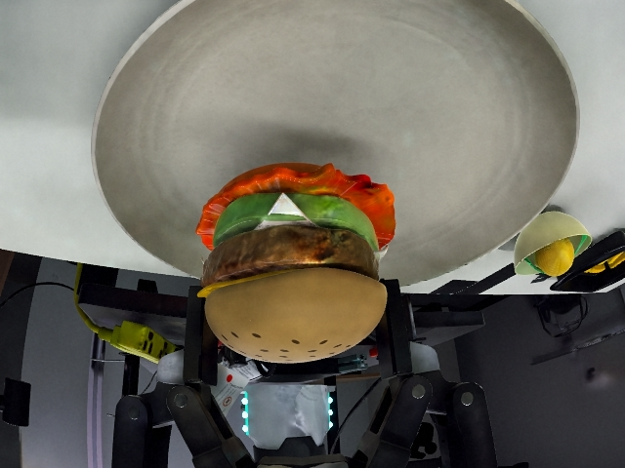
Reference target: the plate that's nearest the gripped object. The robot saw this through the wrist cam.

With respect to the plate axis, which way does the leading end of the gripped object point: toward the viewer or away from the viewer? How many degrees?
0.9 degrees away
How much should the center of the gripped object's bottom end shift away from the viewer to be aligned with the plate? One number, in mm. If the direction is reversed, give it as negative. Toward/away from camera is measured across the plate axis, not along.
21.5
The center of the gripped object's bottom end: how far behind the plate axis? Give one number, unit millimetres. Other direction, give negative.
-21.5
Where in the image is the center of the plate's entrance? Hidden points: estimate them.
(346, 219)
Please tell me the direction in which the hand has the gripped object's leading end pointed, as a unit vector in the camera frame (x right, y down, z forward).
[-0.05, -0.86, 0.51]
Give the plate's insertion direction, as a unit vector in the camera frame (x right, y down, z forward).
[-0.05, -0.87, 0.49]
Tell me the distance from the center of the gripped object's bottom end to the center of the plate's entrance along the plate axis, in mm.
7.2
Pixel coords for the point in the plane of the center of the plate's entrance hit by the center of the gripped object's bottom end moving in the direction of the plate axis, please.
(293, 199)
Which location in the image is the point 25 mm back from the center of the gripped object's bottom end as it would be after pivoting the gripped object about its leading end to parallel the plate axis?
(295, 264)
